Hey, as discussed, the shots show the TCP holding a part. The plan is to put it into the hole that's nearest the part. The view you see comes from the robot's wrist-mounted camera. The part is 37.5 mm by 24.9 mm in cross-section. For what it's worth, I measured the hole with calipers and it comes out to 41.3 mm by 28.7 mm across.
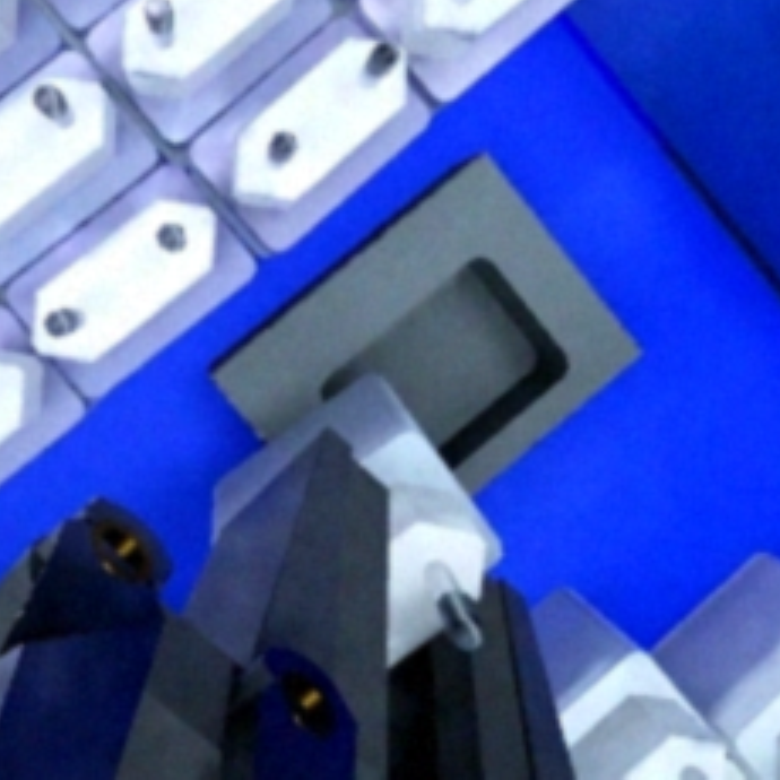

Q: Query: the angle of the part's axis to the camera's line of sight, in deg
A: 18°
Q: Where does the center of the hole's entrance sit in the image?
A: (445, 378)
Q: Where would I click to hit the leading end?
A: (330, 479)
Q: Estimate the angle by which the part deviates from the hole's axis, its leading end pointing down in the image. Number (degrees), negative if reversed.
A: -7
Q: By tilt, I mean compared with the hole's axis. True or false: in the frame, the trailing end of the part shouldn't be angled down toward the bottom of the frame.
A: True
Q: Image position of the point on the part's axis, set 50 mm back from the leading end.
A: (365, 586)
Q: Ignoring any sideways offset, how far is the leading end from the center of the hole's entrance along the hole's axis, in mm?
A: Unclear from nearly end-on: about 0 to 14 mm. A side view would help.
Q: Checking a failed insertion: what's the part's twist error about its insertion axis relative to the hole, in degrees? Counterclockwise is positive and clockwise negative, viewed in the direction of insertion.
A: -3°
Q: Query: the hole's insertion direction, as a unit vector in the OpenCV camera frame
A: [-0.09, -0.01, 1.00]
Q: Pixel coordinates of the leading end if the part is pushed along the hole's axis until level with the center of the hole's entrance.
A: (329, 476)
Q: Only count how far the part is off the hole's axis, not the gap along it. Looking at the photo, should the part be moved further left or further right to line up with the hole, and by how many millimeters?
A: Further right, 22 mm
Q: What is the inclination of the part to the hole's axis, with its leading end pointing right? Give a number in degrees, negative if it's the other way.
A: 1
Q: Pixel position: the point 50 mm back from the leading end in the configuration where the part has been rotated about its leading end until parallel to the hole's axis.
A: (371, 544)
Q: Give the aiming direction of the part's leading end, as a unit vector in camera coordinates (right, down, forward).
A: [-0.07, -0.13, 0.99]
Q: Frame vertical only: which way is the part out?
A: Toward the bottom
